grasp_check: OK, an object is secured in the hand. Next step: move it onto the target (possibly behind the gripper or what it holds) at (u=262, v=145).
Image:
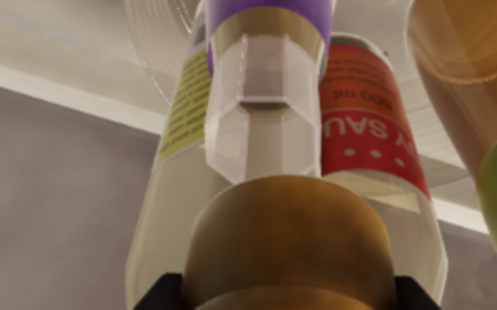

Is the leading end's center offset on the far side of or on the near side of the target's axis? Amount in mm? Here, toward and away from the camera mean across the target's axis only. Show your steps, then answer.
Leading end at [289, 243], target at [262, 145]
Gap along the axis ≈ 37.9 mm
Pushed straight on, it lands at [288, 115]
Its miss has a component of 29.9 px to the near side
Scale that way ≈ 3.61 px/mm
Offset = 29.9 / 3.61 = 8.3 mm
Answer: near side, 8.3 mm
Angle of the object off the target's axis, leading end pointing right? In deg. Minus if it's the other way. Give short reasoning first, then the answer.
Leading end at [289, 243]
10 mm back along its center line: [288, 295]
If it were straight, that would be at [289, 291]
The difference has a component of 1.1 px left
At about 6.32 px/mm, that's 1.1 / 6.32 = 0.2 mm
Its rear end leans asin(0.2 / 10) = 1° that way, so its leading end points right
Answer: +1
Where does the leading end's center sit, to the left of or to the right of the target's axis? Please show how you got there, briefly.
Leading end at [289, 243], target at [262, 145]
Gap along the axis ≈ 37.9 mm
Pushed straight on, it lands at [288, 115]
Its miss has a component of 24.6 px right
Scale that way ≈ 4.4 px/mm
Offset = 24.6 / 4.4 = 5.6 mm
Answer: right
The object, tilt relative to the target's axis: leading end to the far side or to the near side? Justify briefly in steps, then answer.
If it were straight, the object would be seen about 45° from end-on
It's seen about 51° from end-on
Its rear end leans 51 - 45 = 6° to the far side, so its leading end points to the near side
Answer: near side
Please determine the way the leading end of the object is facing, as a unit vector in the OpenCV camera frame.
[0.04, -0.51, 0.86]
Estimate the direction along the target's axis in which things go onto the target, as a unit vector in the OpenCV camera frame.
[0.02, -0.43, 0.90]
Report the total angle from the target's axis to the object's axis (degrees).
5°
